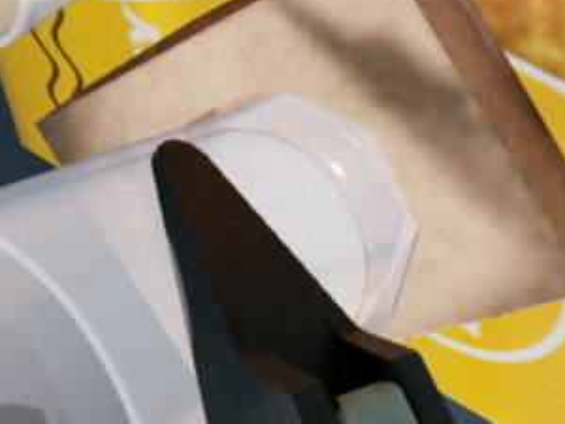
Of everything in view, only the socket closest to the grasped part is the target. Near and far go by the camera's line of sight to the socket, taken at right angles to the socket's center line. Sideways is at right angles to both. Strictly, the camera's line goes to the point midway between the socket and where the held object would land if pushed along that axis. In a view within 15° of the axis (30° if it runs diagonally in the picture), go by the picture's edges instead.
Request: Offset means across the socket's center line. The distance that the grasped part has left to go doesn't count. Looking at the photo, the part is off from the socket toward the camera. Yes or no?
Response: Yes

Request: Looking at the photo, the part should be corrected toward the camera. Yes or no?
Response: No

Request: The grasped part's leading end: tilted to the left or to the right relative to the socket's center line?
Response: right

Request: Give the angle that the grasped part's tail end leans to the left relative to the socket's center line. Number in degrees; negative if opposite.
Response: 12

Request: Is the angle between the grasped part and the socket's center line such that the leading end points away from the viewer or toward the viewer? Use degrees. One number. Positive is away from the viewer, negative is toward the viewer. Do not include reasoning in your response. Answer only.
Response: 2

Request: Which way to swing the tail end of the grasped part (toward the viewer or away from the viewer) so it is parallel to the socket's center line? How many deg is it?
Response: 2° away
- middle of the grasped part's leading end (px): (309, 209)
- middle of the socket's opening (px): (281, 206)
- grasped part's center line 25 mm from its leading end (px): (224, 269)
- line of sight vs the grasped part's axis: 39°
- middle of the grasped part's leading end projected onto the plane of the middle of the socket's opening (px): (321, 191)
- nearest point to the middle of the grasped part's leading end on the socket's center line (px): (269, 223)
